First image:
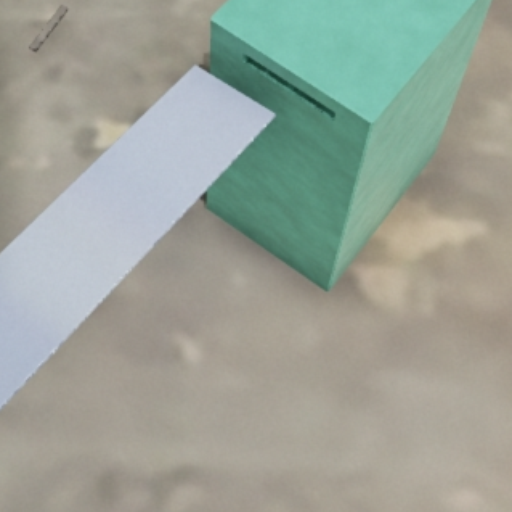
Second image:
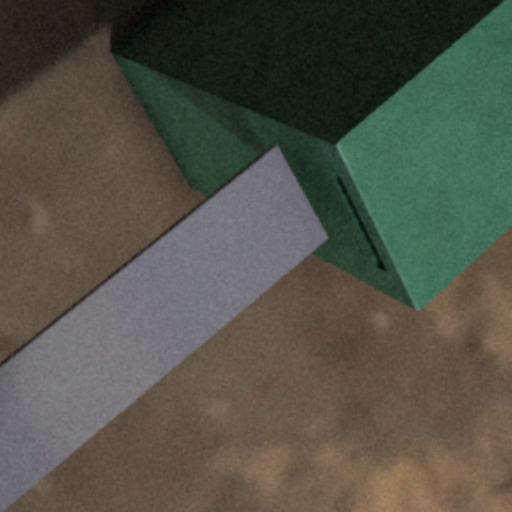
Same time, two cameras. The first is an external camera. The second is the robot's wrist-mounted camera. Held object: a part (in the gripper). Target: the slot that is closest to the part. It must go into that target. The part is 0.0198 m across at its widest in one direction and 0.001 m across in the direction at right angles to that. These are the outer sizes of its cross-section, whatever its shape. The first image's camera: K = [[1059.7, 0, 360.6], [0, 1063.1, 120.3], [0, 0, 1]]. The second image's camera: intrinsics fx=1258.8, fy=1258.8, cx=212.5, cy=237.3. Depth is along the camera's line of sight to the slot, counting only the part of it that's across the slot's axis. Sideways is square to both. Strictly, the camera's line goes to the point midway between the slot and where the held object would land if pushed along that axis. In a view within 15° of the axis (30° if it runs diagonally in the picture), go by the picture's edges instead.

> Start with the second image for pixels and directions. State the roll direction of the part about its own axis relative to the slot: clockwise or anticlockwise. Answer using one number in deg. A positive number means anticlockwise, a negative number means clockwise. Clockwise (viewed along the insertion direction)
5

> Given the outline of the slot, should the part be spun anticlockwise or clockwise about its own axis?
Clockwise

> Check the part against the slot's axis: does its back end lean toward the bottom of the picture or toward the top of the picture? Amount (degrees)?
1° up

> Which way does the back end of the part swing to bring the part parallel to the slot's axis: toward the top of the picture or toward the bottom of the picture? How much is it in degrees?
1° down
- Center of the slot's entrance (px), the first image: [288, 86]
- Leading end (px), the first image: [234, 90]
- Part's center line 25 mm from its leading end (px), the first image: [147, 178]
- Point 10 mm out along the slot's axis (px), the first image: [256, 121]
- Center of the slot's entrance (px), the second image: [359, 223]
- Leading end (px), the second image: [302, 191]
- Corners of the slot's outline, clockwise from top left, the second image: [329, 172], [340, 177], [387, 272], [376, 267]
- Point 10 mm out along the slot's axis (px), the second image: [315, 262]
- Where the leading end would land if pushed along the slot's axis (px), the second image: [321, 174]
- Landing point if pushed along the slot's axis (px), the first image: [248, 75]

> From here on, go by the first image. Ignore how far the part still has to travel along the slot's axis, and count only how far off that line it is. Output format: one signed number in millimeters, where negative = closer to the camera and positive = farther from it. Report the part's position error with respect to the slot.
7.5

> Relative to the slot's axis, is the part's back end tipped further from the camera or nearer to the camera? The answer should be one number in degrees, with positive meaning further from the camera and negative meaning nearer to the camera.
1
